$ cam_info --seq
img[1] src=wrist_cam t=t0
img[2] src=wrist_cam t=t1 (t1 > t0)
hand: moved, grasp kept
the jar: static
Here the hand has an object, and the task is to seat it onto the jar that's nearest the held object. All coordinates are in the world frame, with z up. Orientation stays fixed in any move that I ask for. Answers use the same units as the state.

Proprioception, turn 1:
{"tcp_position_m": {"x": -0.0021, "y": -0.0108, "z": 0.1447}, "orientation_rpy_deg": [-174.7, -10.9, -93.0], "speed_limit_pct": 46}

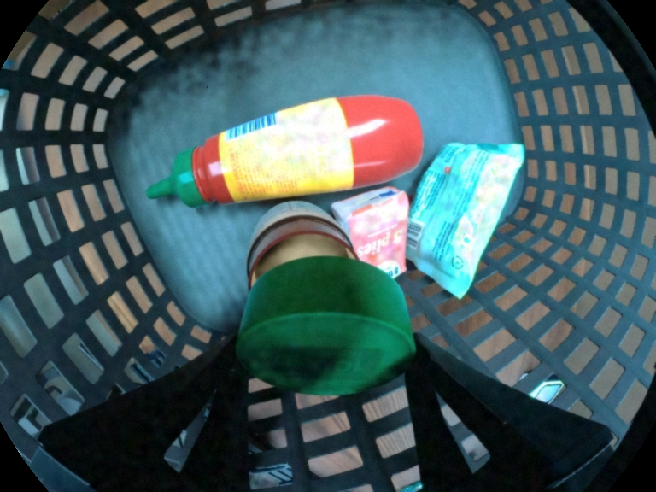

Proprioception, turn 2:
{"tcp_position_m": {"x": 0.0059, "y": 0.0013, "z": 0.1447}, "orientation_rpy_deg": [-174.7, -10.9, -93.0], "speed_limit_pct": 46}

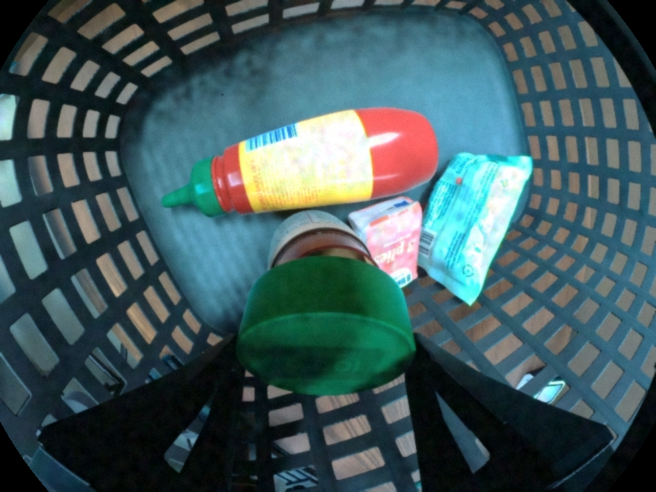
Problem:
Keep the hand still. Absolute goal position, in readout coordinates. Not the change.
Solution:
{"x": 0.0059, "y": 0.0013, "z": 0.1447}
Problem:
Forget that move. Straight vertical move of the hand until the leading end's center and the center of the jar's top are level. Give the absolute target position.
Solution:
{"x": 0.0059, "y": 0.0013, "z": 0.1219}
